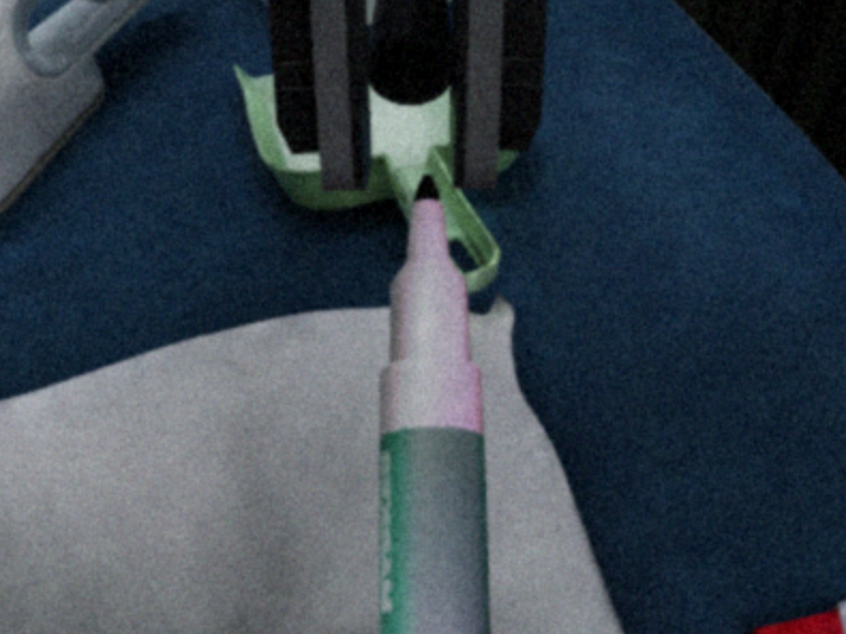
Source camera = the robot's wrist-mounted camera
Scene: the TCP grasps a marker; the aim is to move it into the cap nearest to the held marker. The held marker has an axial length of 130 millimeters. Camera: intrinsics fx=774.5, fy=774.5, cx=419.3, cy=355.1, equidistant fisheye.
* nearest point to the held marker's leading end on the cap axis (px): [408, 149]
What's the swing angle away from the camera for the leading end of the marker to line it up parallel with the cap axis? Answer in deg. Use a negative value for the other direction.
+14.4
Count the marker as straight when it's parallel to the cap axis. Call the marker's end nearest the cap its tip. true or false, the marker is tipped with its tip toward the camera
true
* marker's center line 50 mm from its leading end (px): [432, 482]
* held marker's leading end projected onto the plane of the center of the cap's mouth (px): [425, 97]
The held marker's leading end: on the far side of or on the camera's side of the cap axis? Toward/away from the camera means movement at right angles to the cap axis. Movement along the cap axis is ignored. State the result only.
far side
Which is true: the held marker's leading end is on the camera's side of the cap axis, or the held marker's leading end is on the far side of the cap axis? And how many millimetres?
far side, 5.7 mm
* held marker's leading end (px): [426, 176]
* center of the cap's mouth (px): [410, 71]
